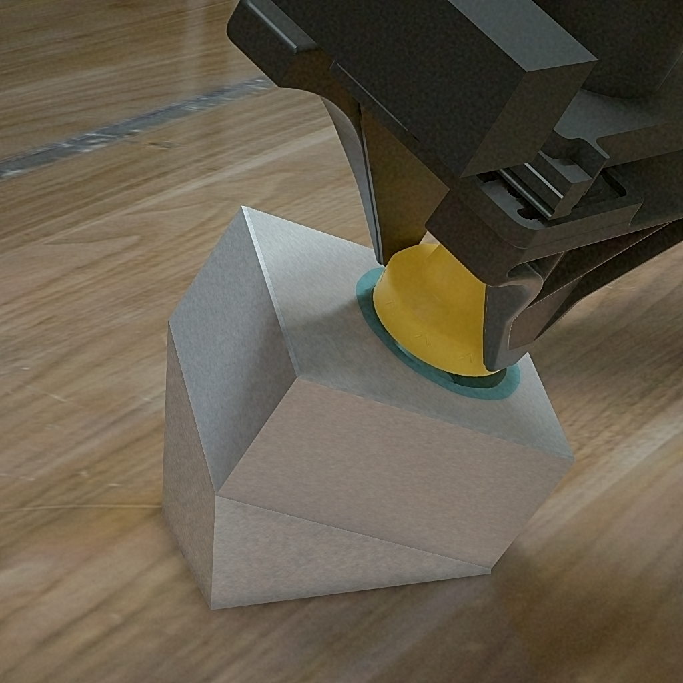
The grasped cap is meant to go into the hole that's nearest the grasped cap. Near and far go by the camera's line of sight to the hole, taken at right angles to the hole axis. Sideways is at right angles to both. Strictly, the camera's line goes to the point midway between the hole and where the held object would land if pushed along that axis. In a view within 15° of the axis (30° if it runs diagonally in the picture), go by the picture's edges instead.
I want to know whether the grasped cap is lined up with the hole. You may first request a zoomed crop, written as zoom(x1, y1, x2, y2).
zoom(340, 220, 570, 450)
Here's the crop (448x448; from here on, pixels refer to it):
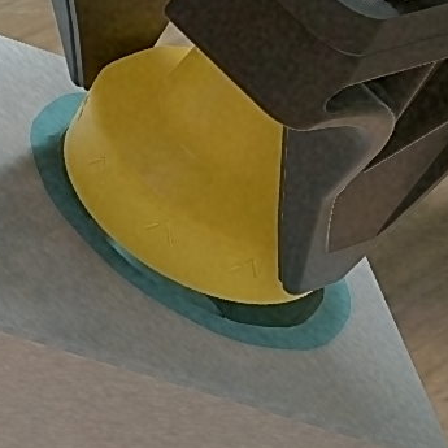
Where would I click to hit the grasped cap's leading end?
(199, 198)
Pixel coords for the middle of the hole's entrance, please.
(191, 219)
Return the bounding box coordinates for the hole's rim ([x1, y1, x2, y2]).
[58, 114, 322, 327]
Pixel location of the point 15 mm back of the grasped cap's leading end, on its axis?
(247, 118)
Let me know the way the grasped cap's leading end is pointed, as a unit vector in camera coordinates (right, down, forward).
[-0.40, 0.71, 0.58]
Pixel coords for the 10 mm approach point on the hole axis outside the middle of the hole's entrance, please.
(230, 165)
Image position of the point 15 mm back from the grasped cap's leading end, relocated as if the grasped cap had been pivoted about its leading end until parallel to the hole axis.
(257, 117)
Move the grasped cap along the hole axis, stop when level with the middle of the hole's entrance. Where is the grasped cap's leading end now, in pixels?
(186, 215)
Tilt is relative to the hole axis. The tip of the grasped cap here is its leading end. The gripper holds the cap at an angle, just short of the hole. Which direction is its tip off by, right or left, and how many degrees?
Right, 4.0 degrees
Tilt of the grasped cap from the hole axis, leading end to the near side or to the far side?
far side
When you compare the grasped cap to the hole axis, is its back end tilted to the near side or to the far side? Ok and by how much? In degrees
near side, 7.1 degrees
